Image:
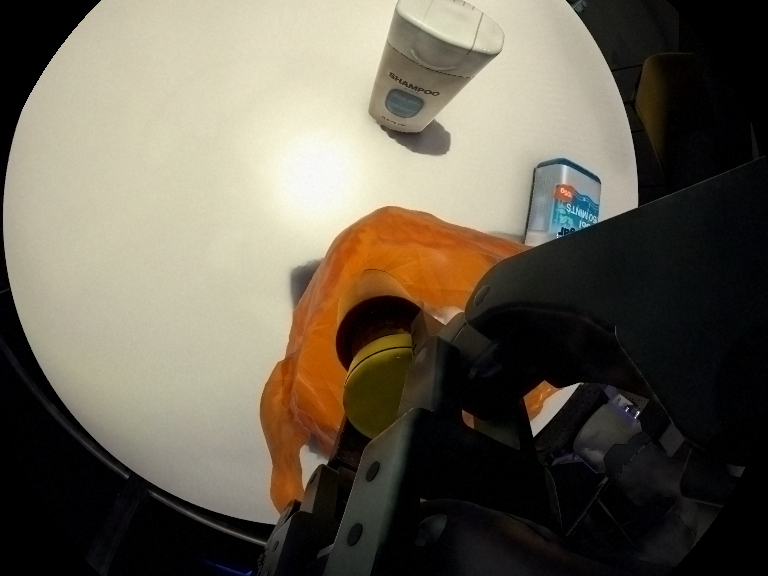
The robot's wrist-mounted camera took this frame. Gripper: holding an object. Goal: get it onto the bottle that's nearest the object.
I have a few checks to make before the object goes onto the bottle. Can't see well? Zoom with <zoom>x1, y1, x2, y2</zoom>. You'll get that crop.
<zoom>300, 280, 470, 450</zoom>
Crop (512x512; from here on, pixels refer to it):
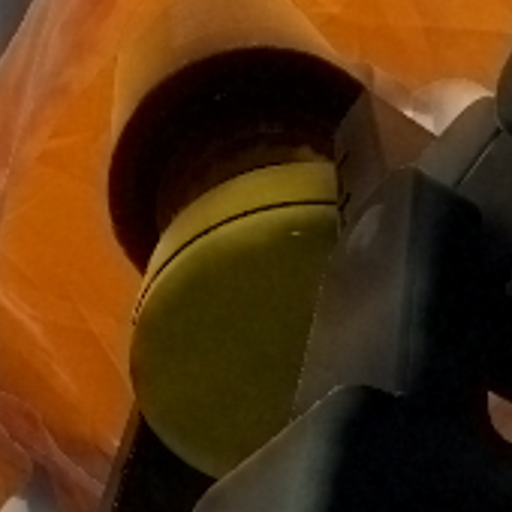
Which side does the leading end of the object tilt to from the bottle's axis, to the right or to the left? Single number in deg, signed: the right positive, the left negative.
8
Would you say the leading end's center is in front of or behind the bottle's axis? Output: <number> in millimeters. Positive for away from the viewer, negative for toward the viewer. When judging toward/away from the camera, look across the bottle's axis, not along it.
-2.0
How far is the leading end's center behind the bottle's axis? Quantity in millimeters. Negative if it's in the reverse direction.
-2.0
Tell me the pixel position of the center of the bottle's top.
(284, 267)
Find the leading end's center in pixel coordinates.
(303, 307)
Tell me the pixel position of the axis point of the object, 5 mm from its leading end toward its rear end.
(305, 330)
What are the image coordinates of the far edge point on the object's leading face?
(343, 419)
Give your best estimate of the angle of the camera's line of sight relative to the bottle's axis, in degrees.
32°
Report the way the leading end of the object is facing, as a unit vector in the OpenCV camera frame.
[0.00, -0.25, 0.97]
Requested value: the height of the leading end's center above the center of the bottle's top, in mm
13.6 mm
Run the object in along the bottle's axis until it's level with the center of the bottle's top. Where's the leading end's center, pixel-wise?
(284, 255)
